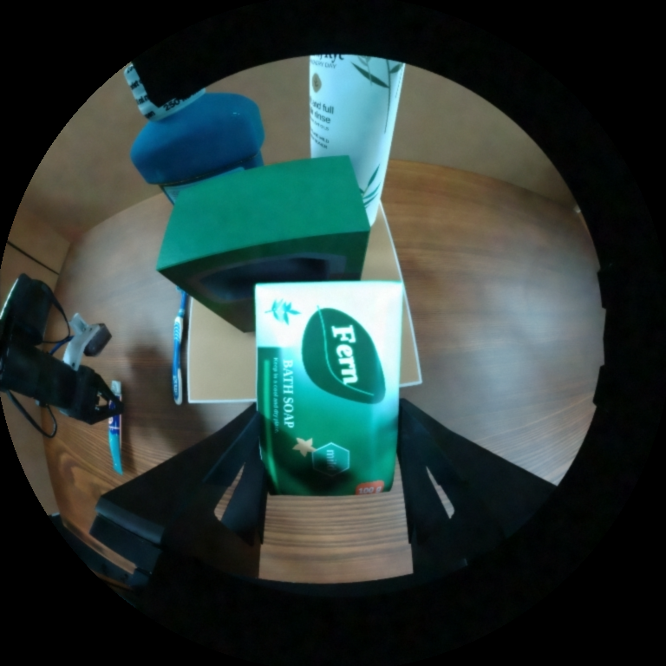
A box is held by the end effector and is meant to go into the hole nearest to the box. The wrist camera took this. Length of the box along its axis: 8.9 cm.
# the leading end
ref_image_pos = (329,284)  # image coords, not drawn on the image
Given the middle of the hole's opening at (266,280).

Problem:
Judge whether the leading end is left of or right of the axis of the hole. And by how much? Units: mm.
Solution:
right, 26.2 mm
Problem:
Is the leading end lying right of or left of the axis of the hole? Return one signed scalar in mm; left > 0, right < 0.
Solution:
-26.2
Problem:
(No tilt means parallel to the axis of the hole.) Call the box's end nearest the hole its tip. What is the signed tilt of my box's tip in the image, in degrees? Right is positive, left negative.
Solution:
4.5°
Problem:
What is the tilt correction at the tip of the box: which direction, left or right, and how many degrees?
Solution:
Left, 4.5°
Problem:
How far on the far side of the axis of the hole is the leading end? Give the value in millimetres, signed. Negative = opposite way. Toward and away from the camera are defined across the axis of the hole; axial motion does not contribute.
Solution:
-5.7
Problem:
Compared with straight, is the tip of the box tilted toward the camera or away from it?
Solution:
The tip is tilted 13.1° toward the camera.
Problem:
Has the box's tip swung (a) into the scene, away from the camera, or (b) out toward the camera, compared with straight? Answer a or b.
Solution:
b
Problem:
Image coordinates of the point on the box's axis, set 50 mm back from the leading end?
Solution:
(331,407)
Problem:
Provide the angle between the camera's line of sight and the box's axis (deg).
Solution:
76.3 deg
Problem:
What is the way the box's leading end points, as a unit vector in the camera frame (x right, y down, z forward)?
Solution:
[-0.01, -1.00, 0.03]
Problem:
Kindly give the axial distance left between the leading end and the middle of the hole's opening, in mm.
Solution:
7.3 mm
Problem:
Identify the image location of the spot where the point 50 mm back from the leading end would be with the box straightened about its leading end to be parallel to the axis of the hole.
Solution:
(346,412)
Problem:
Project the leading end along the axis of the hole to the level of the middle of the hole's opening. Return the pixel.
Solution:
(327,269)
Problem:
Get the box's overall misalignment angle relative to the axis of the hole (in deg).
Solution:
13.9 deg
